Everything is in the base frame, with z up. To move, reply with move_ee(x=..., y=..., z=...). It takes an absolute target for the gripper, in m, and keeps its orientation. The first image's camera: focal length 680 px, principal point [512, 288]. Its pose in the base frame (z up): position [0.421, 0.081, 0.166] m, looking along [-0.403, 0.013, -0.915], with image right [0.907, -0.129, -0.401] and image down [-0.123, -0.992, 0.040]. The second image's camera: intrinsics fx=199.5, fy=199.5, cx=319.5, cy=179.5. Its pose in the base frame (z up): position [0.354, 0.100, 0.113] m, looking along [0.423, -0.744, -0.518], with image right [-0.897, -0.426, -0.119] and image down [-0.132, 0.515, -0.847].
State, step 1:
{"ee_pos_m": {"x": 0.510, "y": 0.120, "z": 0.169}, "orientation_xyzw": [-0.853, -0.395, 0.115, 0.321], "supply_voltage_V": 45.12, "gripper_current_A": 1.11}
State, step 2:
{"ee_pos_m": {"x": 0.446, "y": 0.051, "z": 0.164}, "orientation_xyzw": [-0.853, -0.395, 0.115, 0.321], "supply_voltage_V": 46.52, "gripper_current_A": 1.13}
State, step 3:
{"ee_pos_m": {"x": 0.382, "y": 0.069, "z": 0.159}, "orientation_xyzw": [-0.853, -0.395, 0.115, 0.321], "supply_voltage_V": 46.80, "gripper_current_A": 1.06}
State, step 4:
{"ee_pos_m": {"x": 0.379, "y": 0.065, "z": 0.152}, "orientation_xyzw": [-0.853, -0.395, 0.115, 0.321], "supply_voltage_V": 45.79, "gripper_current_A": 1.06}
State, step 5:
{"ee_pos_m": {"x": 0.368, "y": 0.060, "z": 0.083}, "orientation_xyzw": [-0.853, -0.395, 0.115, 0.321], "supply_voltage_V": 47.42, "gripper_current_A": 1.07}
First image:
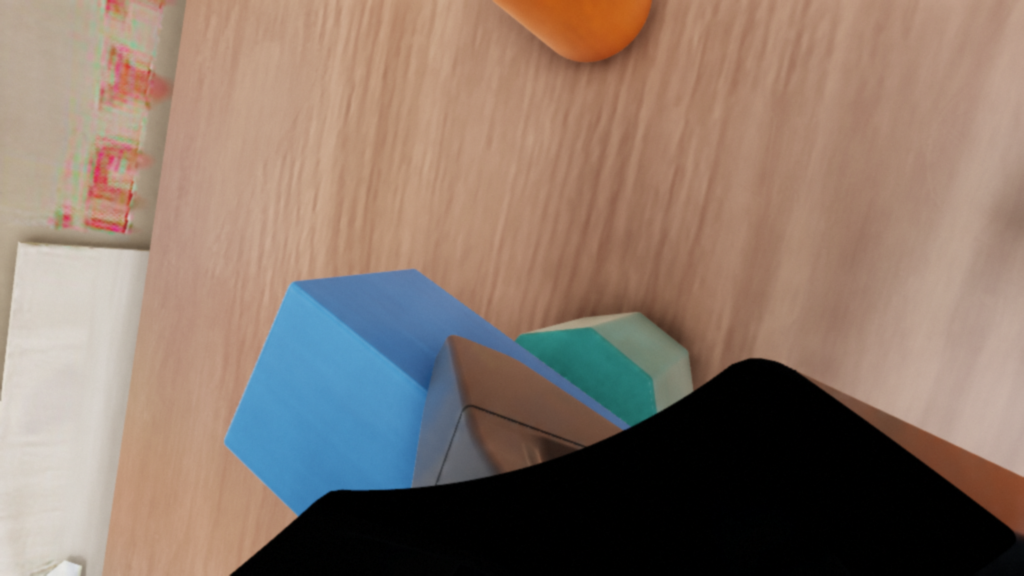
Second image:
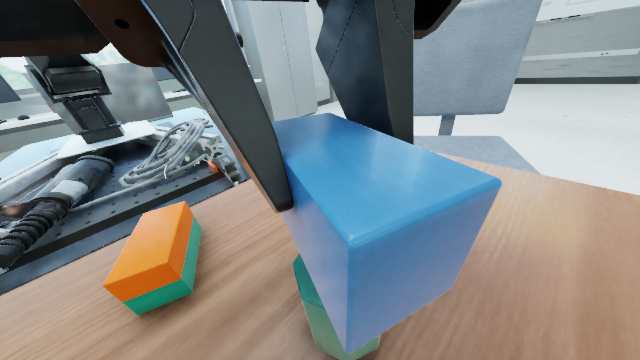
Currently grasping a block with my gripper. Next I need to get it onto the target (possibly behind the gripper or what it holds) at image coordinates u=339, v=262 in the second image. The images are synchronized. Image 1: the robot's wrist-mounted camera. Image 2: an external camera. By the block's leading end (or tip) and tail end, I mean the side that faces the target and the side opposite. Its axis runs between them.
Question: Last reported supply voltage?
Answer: 47.42 V

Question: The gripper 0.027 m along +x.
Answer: move_ee(x=0.395, y=0.060, z=0.083)
